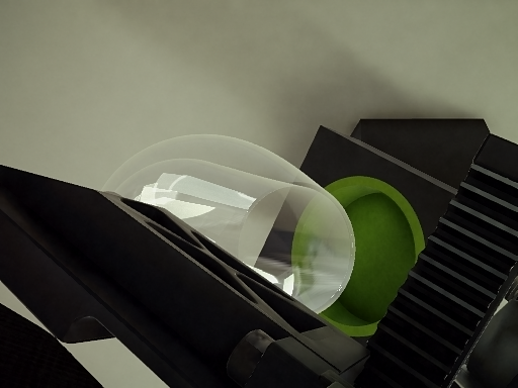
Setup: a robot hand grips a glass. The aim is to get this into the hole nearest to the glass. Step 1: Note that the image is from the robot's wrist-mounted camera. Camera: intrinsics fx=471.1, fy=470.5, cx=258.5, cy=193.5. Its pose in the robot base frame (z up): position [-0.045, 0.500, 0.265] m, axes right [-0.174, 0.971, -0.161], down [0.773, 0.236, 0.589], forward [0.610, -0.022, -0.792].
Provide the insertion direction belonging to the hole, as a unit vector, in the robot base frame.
[0.40, 0.72, -0.57]

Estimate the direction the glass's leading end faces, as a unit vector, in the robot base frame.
[0.52, 0.55, -0.65]

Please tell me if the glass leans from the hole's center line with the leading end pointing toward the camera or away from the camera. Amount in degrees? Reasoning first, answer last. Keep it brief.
Leading end at (291, 248)
50 mm back along its center line: (218, 240)
If it were straight, that would be at (195, 239)
The difference has a component of 19.8 px toward the camera
At about 1.78 px/mm, that's 19.8 / 1.78 = 11.1 mm
Its tail end leans asin(11.1 / 50) = 13° that way, so its leading end points away from the camera
=> Away, 13°

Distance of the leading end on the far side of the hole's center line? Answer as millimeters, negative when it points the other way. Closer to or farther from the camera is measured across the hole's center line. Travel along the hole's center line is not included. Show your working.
Leading end at (291, 248), hole at (350, 254)
Gap along the axis ≈ 32.7 mm
Pushed straight in, it lands at (338, 253)
Its miss has a component of 12.3 px away from the camera
Scale that way ≈ 1.77 px/mm
Offset = 12.3 / 1.77 = 6.9 mm
=> 6.9

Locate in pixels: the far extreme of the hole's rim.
(298, 248)

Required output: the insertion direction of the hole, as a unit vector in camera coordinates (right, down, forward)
[0.72, 0.15, 0.68]

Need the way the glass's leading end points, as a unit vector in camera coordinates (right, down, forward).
[0.55, 0.15, 0.82]
